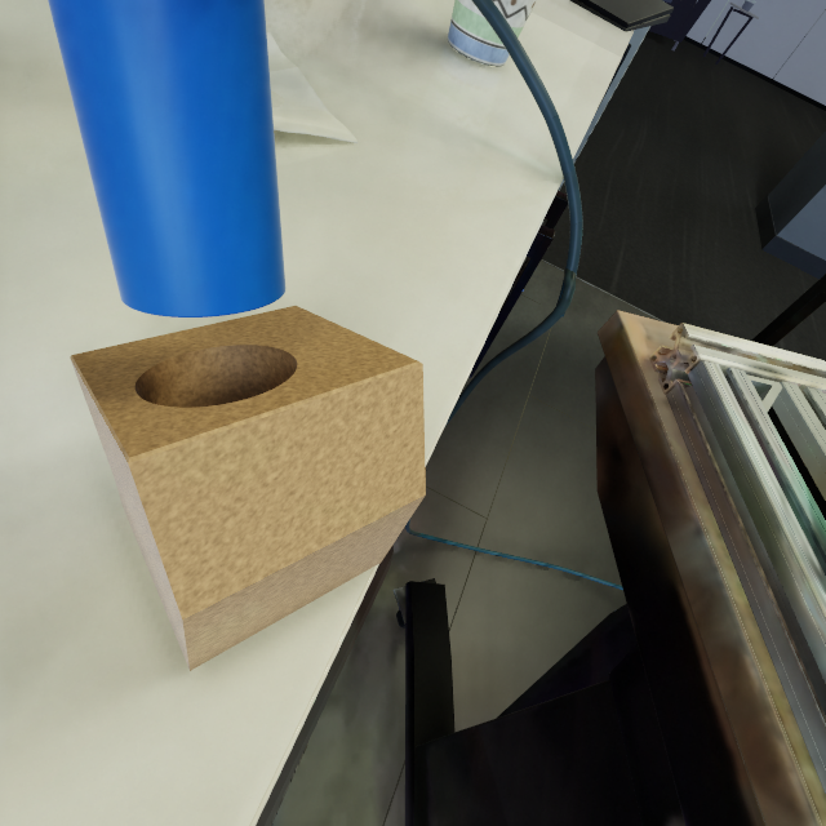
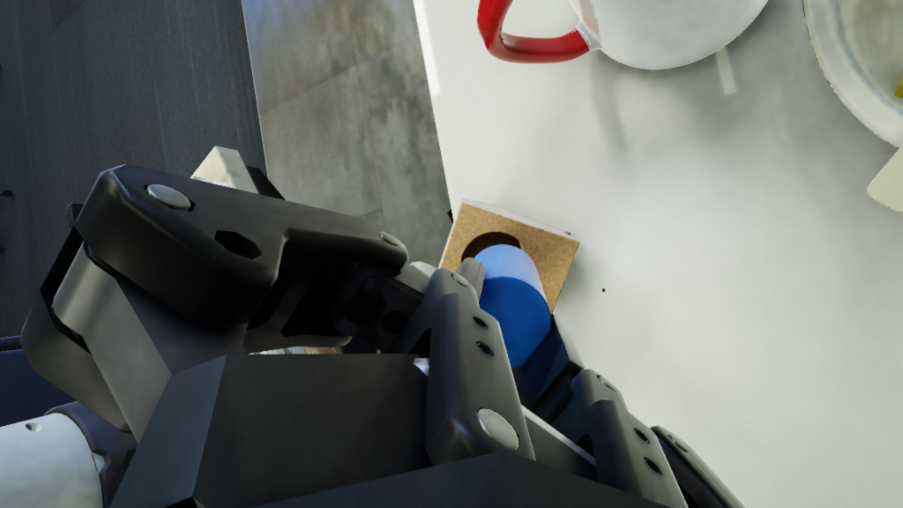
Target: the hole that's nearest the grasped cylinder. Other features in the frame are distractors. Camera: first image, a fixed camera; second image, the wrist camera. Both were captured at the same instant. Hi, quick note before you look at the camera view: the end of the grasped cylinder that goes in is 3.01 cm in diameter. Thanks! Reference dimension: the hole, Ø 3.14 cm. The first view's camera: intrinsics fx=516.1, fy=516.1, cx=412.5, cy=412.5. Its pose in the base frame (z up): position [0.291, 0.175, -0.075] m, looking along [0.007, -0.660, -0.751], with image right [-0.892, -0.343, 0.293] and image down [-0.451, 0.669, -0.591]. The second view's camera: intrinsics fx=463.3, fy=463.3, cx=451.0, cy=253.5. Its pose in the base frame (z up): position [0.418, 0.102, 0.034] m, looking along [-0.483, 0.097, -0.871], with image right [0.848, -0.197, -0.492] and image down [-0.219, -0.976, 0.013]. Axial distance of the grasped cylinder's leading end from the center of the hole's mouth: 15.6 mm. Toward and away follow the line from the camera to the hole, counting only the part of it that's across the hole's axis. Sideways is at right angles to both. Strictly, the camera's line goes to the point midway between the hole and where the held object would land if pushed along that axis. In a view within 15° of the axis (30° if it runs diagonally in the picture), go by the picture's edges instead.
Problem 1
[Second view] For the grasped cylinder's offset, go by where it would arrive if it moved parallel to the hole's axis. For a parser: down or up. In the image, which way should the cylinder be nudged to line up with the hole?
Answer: up
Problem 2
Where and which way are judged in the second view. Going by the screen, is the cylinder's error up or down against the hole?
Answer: The error is down on the screen.
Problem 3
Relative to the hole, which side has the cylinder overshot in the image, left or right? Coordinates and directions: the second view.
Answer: Right
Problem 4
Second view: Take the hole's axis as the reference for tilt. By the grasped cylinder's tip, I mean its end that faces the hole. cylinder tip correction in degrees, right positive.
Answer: -5
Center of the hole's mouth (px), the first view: (219, 372)
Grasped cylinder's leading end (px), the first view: (207, 291)
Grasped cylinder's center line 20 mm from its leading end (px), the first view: (189, 180)
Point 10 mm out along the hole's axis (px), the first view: (208, 324)
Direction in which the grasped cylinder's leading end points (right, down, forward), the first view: [-0.05, 0.86, 0.51]
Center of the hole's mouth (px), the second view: (494, 265)
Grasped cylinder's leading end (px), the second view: (502, 278)
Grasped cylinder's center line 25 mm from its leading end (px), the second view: (502, 294)
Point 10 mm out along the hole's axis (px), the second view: (496, 269)
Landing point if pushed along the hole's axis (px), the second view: (499, 270)
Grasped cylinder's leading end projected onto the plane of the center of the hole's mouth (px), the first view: (223, 365)
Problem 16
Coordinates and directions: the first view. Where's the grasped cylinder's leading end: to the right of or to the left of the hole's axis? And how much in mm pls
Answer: 1.1 mm right
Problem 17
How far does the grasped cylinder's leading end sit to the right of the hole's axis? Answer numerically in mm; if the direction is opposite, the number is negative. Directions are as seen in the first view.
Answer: +1.1
